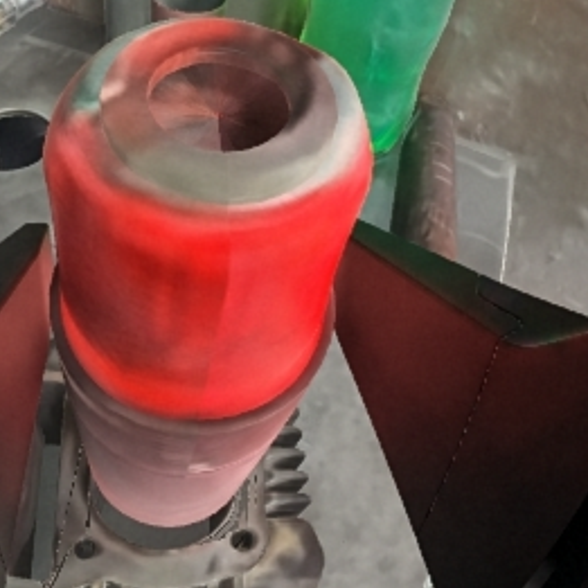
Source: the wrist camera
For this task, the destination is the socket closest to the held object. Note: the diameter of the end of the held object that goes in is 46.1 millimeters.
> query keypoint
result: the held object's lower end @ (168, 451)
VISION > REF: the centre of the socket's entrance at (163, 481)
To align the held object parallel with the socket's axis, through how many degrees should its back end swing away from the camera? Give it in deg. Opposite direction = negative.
+4
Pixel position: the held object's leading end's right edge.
(246, 461)
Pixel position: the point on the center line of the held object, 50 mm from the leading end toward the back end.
(178, 393)
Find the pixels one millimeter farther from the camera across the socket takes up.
2.7
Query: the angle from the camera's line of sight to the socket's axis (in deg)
17°
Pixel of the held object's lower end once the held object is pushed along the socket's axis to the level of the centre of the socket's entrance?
(163, 481)
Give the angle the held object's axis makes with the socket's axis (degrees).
4°
